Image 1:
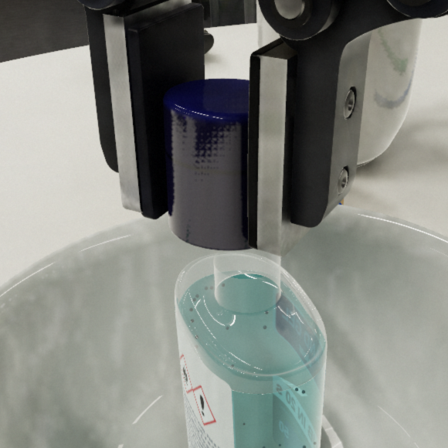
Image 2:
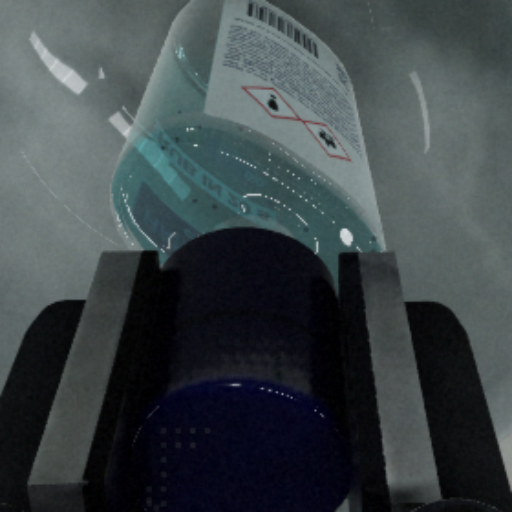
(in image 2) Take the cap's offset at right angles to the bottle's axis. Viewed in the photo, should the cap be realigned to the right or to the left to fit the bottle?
Right

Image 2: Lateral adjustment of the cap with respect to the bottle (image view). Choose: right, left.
Right

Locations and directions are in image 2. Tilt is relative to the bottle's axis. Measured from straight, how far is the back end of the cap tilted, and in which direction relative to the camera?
6°, away from the camera

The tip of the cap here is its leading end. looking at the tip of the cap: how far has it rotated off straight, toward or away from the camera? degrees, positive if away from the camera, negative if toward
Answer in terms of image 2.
-6°

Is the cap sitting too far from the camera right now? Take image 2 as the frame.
No
